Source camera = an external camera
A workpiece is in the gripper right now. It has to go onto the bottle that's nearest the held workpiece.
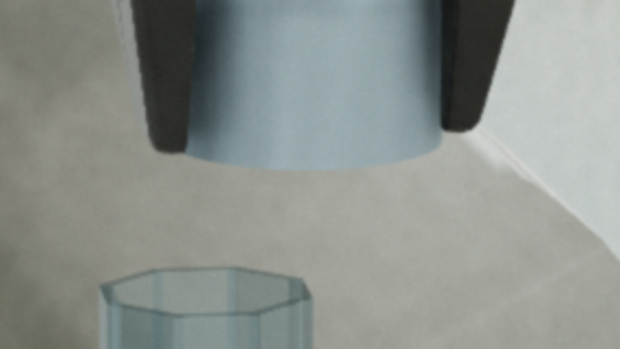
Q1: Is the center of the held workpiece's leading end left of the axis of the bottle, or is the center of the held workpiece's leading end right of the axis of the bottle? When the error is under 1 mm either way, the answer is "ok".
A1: right
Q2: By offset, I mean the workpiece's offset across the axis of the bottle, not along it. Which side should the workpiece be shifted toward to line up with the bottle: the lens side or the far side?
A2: the lens side
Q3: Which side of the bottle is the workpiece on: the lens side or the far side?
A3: the far side
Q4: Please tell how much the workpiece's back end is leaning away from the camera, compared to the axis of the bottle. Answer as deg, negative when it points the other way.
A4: -1
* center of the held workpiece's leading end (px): (303, 138)
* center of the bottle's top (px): (205, 291)
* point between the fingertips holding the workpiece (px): (307, 131)
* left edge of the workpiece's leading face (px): (164, 137)
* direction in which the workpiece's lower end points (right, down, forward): [0.01, 0.96, 0.28]
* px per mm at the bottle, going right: 9.7
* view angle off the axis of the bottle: 76°
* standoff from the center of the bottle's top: 15 mm
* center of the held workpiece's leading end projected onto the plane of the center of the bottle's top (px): (303, 281)
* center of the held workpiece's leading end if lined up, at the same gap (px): (204, 147)
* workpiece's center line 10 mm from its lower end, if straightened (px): (303, 42)
